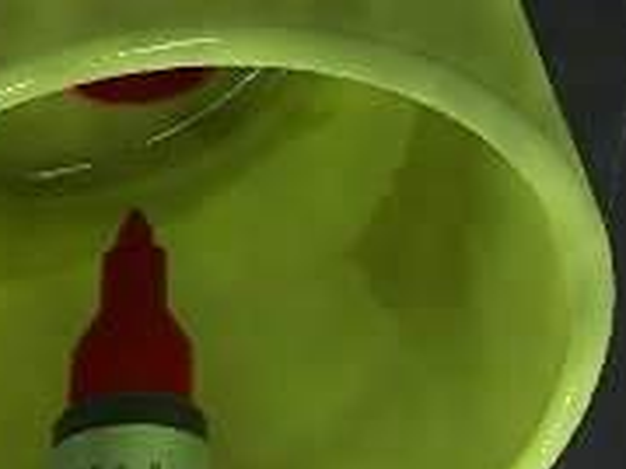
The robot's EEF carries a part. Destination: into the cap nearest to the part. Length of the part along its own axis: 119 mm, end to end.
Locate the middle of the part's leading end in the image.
(135, 209)
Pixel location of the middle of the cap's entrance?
(137, 72)
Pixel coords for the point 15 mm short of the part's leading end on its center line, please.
(132, 329)
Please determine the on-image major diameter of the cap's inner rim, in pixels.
137 px
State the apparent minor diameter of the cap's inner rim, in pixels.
61 px
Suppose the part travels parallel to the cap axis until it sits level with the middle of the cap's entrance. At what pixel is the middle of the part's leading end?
(138, 91)
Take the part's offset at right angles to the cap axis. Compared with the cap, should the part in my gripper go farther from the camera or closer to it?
It should go closer to the camera.
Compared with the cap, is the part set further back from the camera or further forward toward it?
Further back
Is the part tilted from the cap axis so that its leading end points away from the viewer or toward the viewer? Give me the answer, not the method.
away
